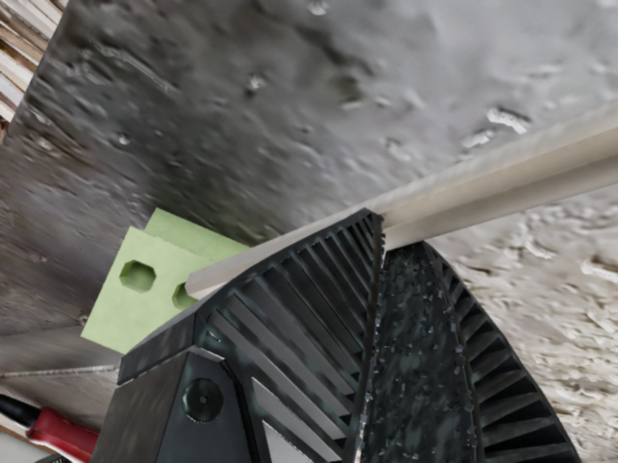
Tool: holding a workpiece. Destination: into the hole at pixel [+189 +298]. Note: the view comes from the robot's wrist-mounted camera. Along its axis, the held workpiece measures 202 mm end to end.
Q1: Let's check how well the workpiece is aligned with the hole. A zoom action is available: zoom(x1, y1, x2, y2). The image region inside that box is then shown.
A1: zoom(130, 220, 250, 340)
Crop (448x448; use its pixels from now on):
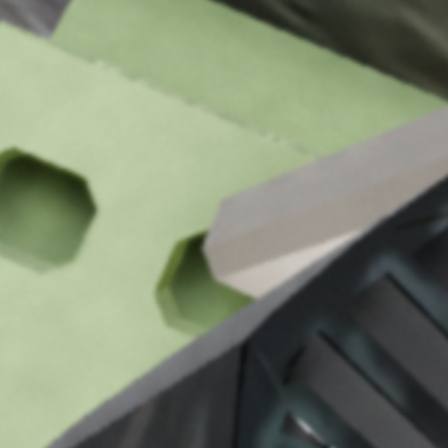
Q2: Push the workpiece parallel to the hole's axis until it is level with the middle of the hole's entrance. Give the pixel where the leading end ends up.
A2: (278, 242)
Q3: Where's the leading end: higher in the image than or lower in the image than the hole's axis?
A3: higher
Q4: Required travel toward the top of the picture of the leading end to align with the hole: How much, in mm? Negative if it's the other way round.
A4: -4.5
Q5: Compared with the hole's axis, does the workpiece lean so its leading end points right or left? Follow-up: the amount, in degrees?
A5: left, 24°
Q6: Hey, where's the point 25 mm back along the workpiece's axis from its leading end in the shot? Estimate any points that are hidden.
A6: (384, 207)
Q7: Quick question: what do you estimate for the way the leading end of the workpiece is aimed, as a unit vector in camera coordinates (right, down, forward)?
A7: [-0.50, 0.20, 0.85]
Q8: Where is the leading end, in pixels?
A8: (266, 248)
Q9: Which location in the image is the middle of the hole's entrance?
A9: (222, 292)
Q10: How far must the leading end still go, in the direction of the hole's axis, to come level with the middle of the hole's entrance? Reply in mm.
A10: Unclear from nearly end-on: probably 9 to 34 mm. A look from the side would help.
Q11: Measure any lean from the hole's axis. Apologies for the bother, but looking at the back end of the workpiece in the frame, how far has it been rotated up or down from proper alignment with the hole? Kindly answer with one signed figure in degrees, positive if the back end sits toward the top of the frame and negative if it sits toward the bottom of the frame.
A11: +9°
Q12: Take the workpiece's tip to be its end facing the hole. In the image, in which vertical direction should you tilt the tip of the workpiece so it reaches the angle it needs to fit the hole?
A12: Up
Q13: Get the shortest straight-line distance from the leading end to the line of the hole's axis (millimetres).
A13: 6.7 mm
